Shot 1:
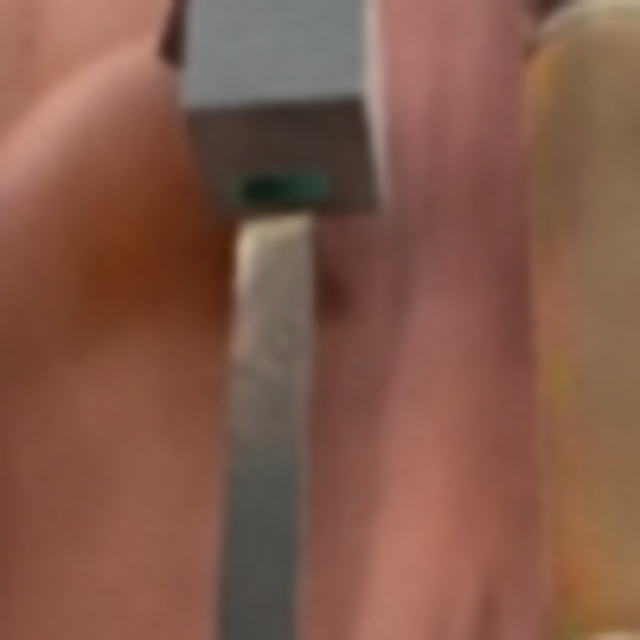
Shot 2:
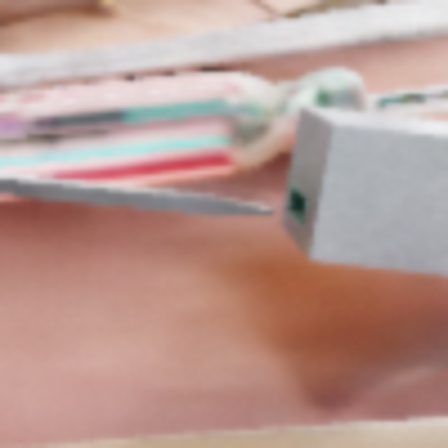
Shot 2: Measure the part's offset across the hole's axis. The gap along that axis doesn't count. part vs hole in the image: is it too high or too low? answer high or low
low
